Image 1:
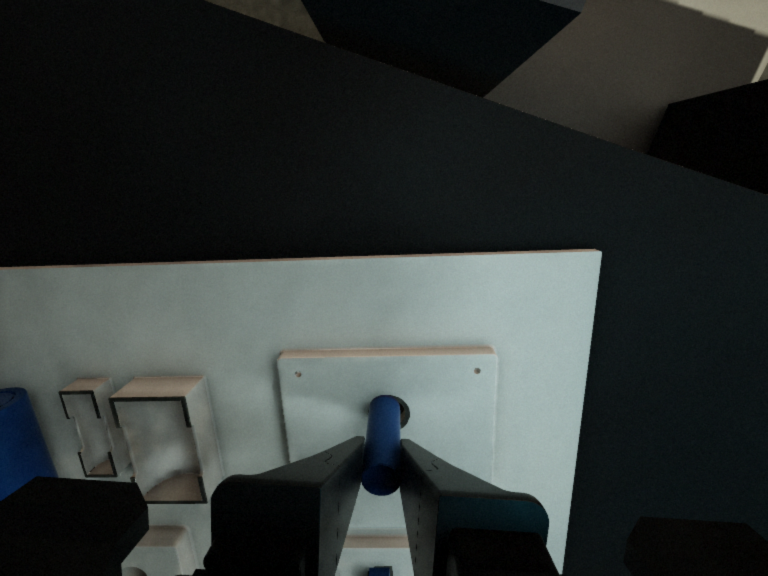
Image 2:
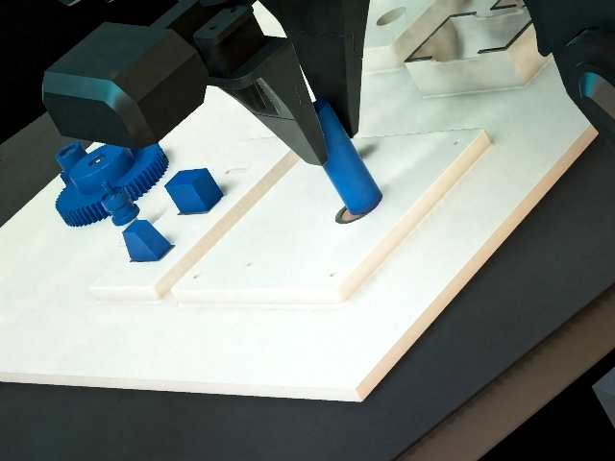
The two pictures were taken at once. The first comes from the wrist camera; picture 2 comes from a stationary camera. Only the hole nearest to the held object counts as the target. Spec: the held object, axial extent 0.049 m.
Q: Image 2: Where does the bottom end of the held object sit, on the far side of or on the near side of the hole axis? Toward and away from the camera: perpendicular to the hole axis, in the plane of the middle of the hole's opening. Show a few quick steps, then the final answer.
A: Image 2: leading end at [366, 204], hole at [358, 208]
Image 1: leading end at [384, 407], hole at [388, 413]
Let g be the gap along the axis, d the offset away from image 2's camera, and s the offset to the right in image 2
s ≈ 3.9 mm
In image 2 it looks -0.5 mm out along the axis: 0.92 g + 0.39 d = -0.5
In image 1 it looks -2.3 mm across the axis (right is positive): -0.54 d - 0.84 s = -2.3
Solving: g = 0.2 mm, d = -1.8 mm
Answer: Near side
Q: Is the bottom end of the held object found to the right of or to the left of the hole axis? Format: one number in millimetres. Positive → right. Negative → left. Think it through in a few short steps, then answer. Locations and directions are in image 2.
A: Leading end at [366, 204], hole at [358, 208]
Gap along the axis ≈ 0.2 mm
Pushed straight in, it lands at [366, 205]
Its miss has a component of 9.1 px right
Scale that way ≈ 2.36 px/mm
Offset = 9.1 / 2.36 = 3.9 mm
Answer: 3.9
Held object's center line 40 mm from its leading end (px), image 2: [321, 128]
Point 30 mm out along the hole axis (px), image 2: [324, 151]
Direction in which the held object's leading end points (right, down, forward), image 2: [0.48, 0.79, 0.38]
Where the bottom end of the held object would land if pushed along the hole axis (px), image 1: [384, 407]
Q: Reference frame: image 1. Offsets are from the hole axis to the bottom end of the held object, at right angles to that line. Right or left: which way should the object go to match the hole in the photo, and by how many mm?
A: Right, 2.4 mm
